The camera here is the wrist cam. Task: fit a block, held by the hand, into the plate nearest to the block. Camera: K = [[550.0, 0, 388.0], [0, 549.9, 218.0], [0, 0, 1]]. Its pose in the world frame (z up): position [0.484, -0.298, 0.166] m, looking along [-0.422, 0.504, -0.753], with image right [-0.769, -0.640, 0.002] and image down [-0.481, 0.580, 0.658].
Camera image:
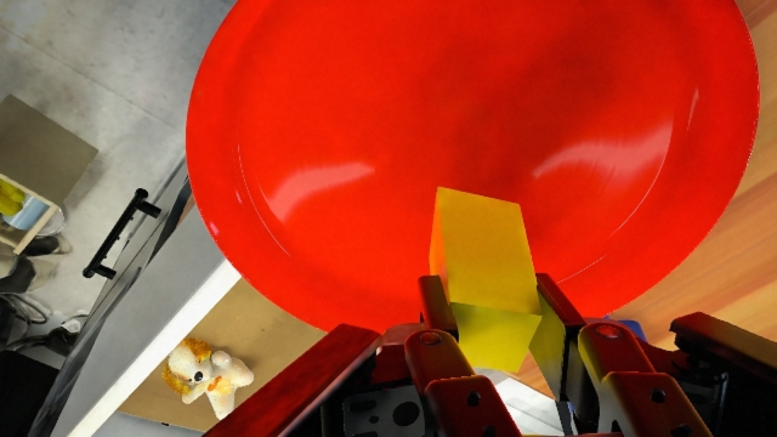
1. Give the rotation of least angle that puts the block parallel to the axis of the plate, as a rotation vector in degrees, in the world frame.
[7, 8, 0]
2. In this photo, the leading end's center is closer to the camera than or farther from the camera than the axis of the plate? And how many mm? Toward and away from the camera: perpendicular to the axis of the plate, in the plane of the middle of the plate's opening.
10 mm farther
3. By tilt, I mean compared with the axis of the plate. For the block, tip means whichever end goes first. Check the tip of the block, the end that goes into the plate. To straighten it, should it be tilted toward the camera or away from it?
Away from it
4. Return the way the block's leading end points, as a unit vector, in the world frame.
[0.14, -0.13, -0.98]
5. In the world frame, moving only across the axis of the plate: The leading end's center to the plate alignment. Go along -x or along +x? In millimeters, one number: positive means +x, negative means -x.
8
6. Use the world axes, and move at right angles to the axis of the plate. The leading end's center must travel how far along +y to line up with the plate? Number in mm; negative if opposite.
-6
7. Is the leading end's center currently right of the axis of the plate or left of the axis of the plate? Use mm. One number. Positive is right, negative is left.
0
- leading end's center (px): (471, 232)
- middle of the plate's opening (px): (464, 194)
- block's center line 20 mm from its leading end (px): (479, 283)
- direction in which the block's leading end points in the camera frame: [-0.03, -0.79, 0.62]
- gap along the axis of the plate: 8 mm
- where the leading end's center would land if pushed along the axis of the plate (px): (468, 216)
